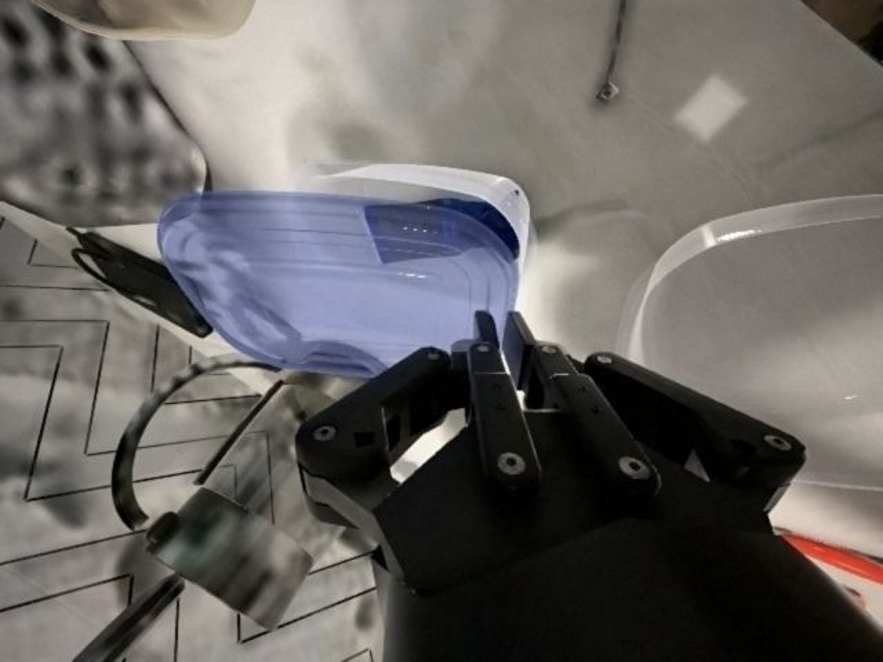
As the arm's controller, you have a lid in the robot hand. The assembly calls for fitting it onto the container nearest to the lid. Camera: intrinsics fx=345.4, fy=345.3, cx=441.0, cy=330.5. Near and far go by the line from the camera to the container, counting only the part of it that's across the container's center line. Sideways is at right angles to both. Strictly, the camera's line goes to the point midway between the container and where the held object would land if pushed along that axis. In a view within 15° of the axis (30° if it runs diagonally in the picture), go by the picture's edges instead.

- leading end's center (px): (349, 306)
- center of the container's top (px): (397, 273)
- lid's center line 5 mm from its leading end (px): (347, 313)
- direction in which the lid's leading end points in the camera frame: [0.08, -0.78, 0.63]
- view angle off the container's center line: 43 deg
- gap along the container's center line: 41 mm
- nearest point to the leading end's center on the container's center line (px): (358, 311)
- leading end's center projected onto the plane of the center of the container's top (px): (389, 268)
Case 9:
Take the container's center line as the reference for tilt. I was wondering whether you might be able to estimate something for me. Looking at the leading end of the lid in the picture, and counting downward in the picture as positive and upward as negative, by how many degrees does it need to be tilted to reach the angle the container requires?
+21°
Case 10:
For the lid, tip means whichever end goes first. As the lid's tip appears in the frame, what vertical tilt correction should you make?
Tip tilted down
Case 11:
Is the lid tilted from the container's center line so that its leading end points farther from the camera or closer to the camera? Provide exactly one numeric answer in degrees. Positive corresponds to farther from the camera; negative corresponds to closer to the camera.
5
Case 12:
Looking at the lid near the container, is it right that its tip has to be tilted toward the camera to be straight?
Yes
